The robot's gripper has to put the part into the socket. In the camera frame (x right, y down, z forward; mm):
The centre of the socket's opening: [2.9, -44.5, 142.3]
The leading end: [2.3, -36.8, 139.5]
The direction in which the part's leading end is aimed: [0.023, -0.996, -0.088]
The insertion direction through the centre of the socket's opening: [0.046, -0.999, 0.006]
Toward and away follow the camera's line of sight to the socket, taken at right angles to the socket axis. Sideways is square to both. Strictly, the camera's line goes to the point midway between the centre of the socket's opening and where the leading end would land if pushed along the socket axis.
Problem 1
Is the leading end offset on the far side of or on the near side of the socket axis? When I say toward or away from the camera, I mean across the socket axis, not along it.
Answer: near side
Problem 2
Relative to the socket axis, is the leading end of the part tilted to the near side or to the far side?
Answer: near side
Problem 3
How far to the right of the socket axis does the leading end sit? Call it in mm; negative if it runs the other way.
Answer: 0
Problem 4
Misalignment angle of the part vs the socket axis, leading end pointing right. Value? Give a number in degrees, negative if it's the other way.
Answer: -1
